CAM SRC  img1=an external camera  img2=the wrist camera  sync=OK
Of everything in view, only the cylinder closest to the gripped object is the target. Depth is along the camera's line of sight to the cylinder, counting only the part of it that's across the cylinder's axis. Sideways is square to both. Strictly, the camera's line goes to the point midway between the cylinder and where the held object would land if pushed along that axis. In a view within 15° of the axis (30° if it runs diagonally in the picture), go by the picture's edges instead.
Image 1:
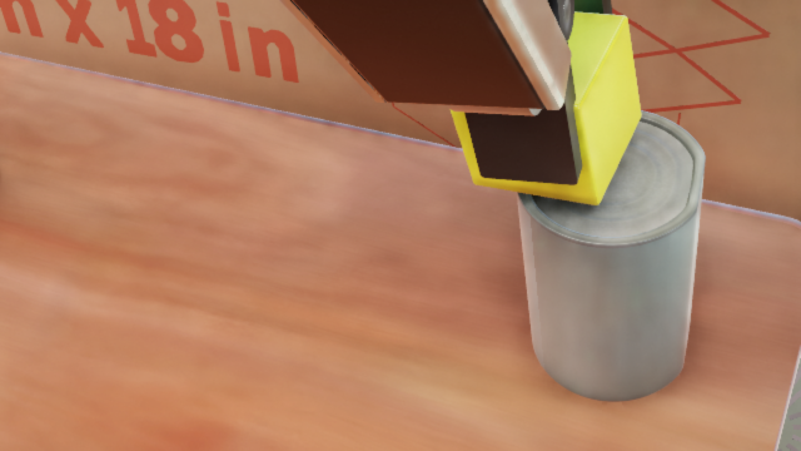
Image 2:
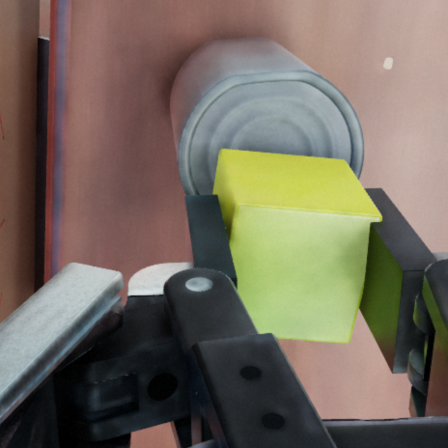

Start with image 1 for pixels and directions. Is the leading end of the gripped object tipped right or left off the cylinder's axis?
Right
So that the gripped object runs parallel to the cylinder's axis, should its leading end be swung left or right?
Left
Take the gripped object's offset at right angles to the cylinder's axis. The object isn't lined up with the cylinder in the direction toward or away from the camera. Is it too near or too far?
Too far
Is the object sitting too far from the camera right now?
Yes
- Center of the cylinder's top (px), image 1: (610, 174)
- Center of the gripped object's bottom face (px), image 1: (557, 151)
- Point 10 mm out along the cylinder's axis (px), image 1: (610, 142)
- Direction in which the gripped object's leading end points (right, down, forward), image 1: [0.27, 0.66, 0.70]
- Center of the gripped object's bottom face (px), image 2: (271, 213)
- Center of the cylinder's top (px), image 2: (270, 157)
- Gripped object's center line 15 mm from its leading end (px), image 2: (282, 244)
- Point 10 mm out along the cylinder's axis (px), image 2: (277, 169)
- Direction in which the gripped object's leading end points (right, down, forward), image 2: [0.00, -0.43, 0.90]
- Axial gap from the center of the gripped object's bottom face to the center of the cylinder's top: 4.8 mm
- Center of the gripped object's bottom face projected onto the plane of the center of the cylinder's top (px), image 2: (268, 206)
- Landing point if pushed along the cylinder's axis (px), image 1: (558, 165)
